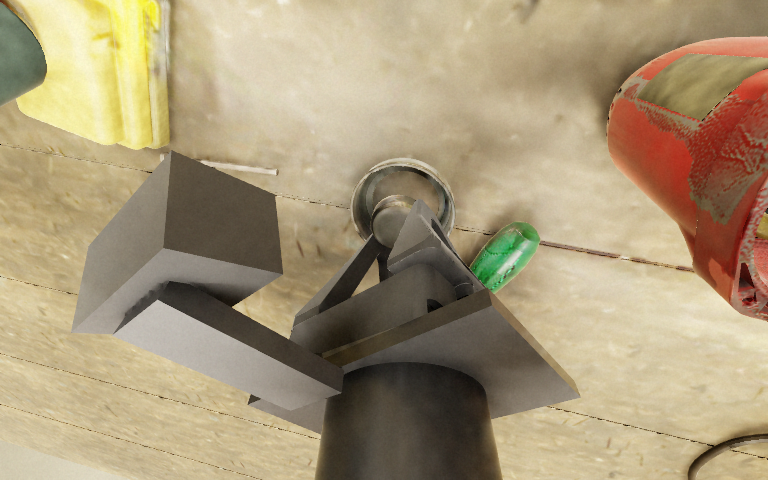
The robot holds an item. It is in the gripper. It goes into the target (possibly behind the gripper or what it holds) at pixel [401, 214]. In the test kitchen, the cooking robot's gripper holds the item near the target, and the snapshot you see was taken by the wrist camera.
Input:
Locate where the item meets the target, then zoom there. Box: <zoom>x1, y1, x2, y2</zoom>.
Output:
<zoom>310, 110, 490, 290</zoom>
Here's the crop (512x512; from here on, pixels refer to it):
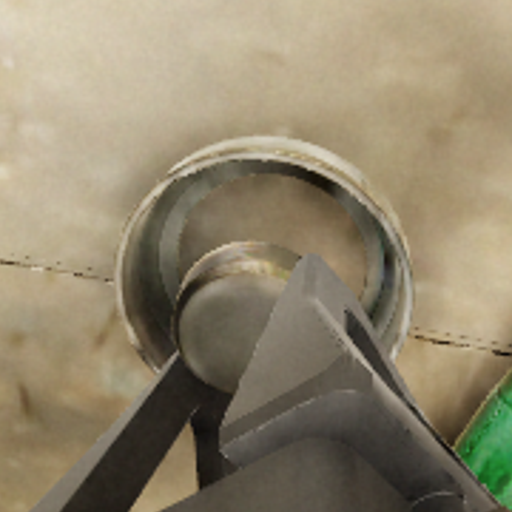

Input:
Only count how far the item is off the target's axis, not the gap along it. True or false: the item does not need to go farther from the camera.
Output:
True

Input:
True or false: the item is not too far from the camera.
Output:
False

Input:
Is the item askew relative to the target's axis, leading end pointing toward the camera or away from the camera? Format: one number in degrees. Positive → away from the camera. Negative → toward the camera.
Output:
-3
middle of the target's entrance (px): [258, 298]
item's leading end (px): [255, 309]
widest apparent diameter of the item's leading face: 154 px
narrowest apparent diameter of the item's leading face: 131 px
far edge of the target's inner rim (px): [220, 409]
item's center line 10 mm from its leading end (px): [250, 335]
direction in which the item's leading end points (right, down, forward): [0.13, -0.57, 0.81]
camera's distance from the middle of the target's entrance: 19.9 cm
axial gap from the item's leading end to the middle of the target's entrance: 3 mm
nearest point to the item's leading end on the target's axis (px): [256, 304]
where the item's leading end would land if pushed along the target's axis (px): [257, 303]
